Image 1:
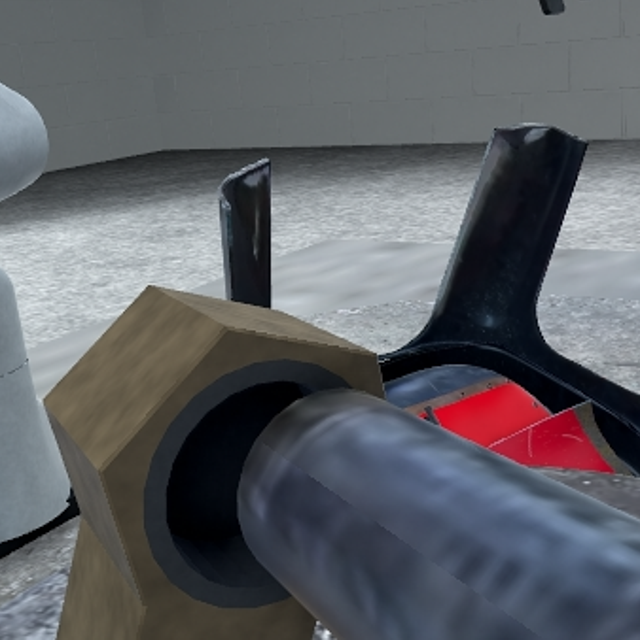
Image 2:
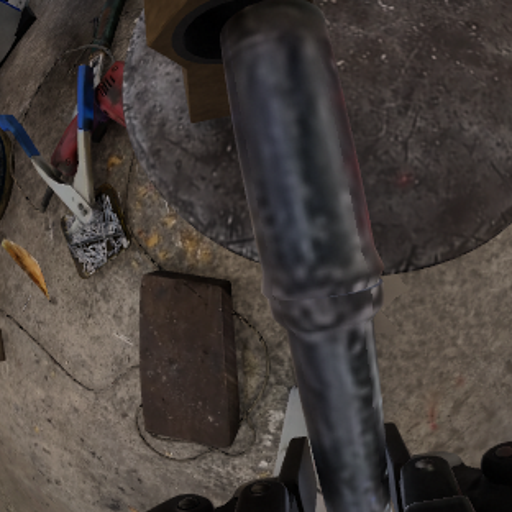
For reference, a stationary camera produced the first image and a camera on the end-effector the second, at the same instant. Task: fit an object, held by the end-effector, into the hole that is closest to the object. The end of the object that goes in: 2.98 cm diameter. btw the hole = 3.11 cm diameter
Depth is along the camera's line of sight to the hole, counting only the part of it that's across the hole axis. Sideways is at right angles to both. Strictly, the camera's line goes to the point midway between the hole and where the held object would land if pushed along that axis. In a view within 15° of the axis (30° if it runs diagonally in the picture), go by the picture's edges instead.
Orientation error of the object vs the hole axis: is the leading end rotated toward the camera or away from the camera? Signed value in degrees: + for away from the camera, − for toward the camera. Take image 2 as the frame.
2
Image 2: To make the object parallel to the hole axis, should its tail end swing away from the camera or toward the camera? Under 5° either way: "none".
none
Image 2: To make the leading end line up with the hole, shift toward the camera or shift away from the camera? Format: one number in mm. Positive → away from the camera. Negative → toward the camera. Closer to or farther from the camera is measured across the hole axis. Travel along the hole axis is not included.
-1.7
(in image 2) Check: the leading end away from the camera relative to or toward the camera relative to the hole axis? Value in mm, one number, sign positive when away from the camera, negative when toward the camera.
1.7
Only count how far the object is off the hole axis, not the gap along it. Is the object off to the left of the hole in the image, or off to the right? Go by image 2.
It's off to the right.
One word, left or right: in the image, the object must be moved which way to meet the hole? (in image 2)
left
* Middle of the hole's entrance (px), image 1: (269, 485)
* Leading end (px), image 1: (330, 486)
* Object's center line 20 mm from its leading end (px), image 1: (399, 533)
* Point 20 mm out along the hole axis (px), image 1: (335, 539)
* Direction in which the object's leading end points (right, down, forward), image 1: [-0.51, -0.14, 0.85]
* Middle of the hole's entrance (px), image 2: (238, 31)
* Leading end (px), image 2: (272, 30)
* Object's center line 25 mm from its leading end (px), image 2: (288, 103)
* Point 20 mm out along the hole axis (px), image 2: (250, 90)
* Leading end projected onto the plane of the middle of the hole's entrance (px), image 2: (272, 27)
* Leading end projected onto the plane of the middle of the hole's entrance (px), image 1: (326, 483)
